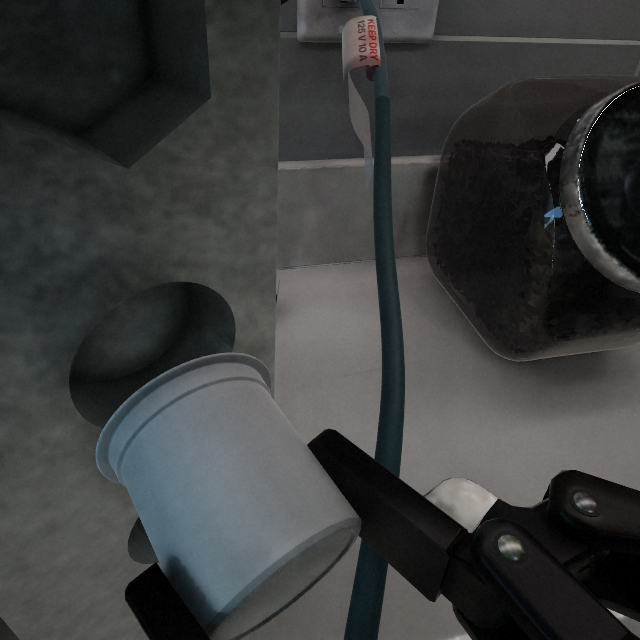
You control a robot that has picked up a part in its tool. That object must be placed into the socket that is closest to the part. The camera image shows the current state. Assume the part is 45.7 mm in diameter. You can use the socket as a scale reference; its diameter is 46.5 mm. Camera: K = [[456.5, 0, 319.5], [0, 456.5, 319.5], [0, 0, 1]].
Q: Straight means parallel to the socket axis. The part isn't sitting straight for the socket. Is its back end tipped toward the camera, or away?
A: Away

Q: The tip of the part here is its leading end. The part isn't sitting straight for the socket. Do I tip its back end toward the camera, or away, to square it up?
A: Toward

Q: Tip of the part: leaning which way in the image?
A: Right

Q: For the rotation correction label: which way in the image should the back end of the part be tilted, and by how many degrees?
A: Right, 8°

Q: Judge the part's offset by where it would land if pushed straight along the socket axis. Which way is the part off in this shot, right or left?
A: It's off to the left.

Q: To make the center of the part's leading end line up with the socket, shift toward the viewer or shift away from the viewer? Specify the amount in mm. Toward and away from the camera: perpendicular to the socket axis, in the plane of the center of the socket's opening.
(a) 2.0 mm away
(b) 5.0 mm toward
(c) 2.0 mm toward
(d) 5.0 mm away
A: b

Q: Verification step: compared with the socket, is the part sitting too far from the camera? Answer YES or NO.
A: YES

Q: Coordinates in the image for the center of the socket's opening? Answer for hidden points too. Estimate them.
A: (162, 360)

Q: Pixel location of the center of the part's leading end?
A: (190, 418)

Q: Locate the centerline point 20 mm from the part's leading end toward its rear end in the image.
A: (227, 481)

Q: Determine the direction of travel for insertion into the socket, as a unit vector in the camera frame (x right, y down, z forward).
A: [-0.68, -0.48, 0.56]

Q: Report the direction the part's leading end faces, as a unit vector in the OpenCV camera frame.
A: [-0.58, -0.62, 0.53]

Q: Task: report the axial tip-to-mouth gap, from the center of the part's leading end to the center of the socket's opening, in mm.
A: 17.2 mm

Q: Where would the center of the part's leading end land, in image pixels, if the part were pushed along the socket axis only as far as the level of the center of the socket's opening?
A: (158, 380)

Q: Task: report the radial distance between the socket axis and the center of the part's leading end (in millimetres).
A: 6.6 mm
